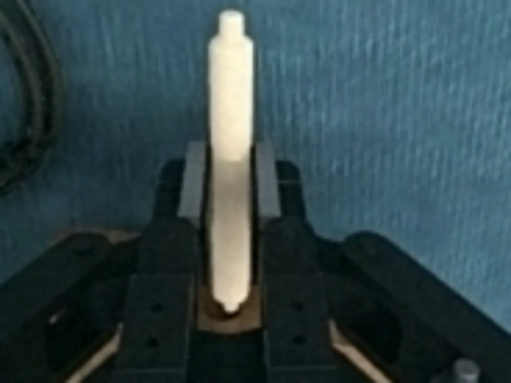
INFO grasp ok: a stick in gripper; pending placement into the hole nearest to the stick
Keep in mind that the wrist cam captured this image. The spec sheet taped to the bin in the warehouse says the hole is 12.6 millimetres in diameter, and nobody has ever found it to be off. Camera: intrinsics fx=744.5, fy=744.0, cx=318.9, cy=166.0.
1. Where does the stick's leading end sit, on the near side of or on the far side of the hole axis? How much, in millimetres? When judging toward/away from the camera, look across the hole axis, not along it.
near side, 1.5 mm

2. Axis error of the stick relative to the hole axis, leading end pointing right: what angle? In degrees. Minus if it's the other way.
+2

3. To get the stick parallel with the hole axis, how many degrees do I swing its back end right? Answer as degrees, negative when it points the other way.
+2

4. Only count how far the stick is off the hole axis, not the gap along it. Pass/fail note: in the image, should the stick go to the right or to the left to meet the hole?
To the left

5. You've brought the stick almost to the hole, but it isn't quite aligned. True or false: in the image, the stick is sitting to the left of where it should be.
False
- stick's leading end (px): (230, 307)
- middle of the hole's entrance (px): (222, 307)
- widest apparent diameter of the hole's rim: 40 px
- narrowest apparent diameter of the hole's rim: 26 px
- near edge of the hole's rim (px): (222, 321)
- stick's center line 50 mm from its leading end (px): (231, 178)
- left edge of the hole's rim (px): (202, 307)
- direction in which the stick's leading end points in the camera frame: [-0.07, 0.84, 0.54]
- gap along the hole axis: 1.4 mm
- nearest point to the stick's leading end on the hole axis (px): (222, 304)
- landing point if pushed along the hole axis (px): (230, 311)
